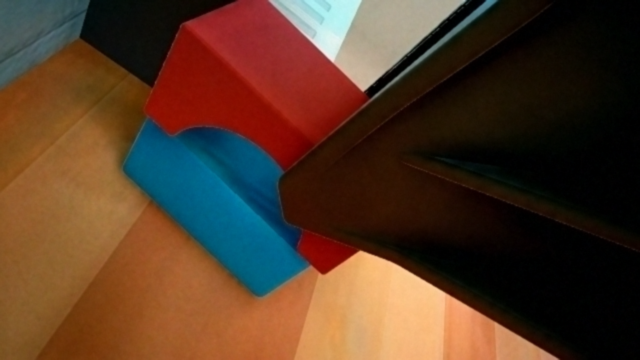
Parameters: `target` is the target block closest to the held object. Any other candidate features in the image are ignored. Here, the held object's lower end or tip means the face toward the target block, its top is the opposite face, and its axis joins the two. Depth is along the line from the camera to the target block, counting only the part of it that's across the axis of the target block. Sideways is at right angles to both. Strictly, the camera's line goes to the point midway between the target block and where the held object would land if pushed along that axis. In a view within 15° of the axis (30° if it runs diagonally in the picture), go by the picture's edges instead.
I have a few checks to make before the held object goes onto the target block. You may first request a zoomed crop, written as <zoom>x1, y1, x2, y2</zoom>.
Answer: <zoom>80, 0, 430, 350</zoom>
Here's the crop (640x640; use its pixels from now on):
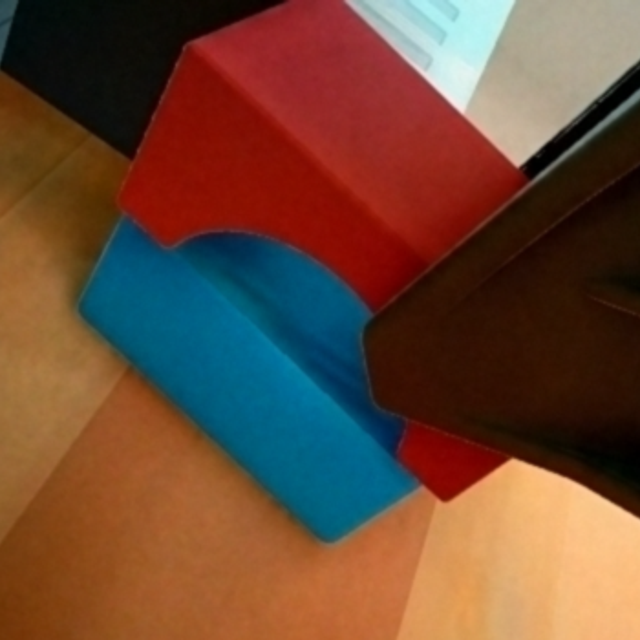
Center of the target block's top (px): (333, 295)
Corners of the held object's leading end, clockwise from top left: (111, 204), (245, 125), (518, 381), (444, 507)
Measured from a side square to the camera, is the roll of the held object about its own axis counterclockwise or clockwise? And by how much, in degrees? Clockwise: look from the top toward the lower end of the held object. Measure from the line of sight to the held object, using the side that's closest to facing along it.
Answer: Clockwise, 3°
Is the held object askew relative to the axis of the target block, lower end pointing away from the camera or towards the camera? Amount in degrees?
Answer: Away, 1°
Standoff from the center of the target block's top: 2.2 mm
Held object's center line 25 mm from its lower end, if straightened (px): (432, 200)
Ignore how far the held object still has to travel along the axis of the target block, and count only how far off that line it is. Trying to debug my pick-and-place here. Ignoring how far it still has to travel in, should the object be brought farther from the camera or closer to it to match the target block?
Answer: Farther
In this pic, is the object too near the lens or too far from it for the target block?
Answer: Too near
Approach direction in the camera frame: [-0.56, 0.50, 0.65]
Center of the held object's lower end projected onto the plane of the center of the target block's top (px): (330, 310)
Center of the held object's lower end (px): (337, 302)
